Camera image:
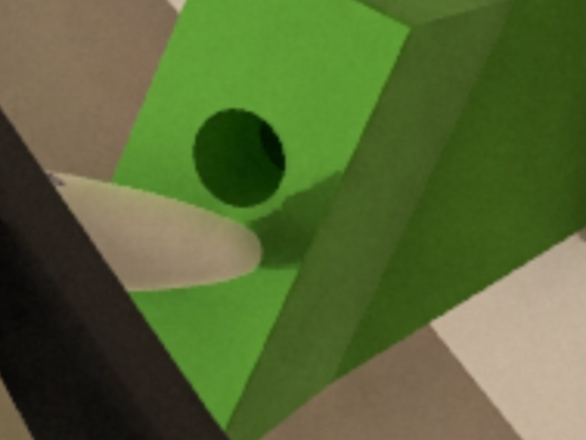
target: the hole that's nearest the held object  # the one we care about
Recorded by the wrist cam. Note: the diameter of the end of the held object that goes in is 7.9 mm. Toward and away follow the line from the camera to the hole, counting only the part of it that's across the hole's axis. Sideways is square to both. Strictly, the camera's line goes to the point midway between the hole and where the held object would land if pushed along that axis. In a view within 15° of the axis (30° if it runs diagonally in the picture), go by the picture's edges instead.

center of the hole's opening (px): (238, 158)
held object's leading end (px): (241, 250)
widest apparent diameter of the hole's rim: 101 px
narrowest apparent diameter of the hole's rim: 89 px
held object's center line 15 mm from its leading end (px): (166, 243)
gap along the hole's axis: 1.5 mm
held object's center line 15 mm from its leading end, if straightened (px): (170, 287)
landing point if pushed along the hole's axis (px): (248, 247)

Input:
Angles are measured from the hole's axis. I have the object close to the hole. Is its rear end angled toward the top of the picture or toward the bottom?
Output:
Top

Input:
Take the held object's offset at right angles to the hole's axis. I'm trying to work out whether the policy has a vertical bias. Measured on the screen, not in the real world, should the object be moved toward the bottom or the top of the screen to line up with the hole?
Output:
Top

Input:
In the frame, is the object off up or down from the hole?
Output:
down
